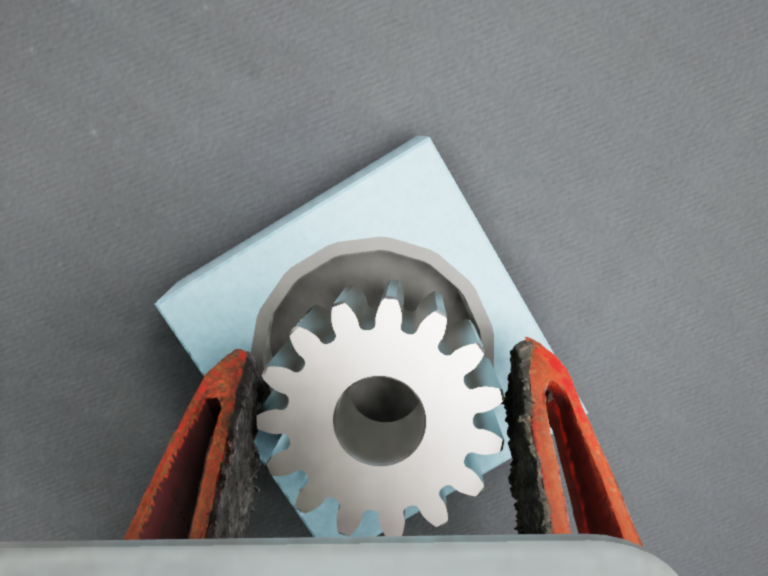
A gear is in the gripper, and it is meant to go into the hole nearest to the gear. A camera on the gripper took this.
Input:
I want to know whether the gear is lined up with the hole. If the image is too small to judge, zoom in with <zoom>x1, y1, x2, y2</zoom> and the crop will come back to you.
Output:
<zoom>50, 106, 520, 576</zoom>
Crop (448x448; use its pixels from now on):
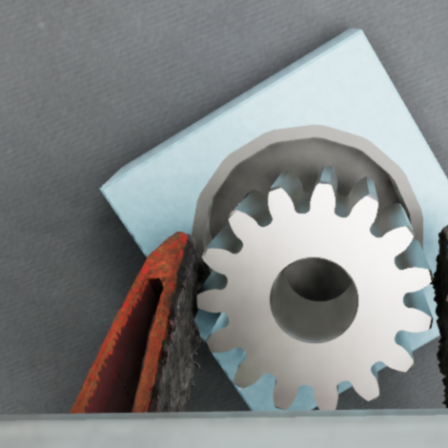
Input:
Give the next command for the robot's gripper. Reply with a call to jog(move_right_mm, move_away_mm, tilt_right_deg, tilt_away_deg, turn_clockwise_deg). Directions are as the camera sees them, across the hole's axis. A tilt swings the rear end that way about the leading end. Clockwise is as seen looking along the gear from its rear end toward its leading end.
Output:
jog(-1.4, -3.9, 5, 5, 0)
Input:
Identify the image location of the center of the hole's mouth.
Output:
[308, 240]
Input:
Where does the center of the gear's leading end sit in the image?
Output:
[319, 266]
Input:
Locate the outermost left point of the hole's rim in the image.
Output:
[205, 257]
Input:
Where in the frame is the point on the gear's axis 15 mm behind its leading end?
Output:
[316, 285]
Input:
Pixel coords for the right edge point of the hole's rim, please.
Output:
[411, 223]
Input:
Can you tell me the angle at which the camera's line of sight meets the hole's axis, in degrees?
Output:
17
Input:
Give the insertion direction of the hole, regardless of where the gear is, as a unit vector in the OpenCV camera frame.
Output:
[-0.05, -0.20, 0.98]
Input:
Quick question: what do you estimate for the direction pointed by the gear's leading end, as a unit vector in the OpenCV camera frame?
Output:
[0.04, -0.12, 0.99]
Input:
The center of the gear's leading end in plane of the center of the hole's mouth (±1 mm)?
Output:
No
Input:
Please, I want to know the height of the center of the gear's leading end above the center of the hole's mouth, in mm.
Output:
6.5
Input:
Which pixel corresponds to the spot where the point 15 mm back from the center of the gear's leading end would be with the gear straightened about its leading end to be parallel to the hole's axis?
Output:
[324, 290]
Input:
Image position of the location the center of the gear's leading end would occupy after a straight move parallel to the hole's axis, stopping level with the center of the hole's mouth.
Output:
[317, 256]
